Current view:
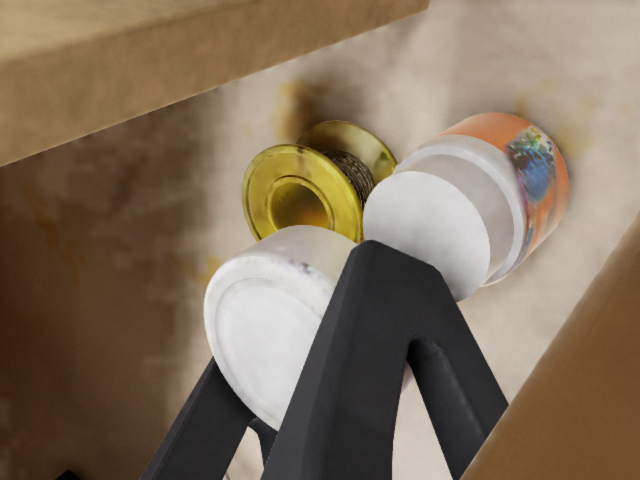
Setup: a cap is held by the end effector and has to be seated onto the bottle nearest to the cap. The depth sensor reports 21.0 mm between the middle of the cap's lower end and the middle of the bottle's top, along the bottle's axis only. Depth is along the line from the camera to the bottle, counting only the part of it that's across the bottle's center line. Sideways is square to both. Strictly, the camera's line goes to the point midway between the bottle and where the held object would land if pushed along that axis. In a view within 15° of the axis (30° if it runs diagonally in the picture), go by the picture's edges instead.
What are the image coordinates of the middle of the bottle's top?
(423, 239)
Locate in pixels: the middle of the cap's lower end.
(329, 318)
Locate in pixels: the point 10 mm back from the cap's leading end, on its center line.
(293, 349)
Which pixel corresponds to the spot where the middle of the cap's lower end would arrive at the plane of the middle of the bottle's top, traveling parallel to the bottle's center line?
(393, 263)
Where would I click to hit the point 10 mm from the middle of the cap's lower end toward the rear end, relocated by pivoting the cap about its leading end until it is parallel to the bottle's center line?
(293, 349)
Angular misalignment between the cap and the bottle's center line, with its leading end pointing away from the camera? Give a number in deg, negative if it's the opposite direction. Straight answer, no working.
-1
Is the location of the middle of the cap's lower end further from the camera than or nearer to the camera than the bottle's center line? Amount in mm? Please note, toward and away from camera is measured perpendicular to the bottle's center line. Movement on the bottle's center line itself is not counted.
Further, 8.5 mm
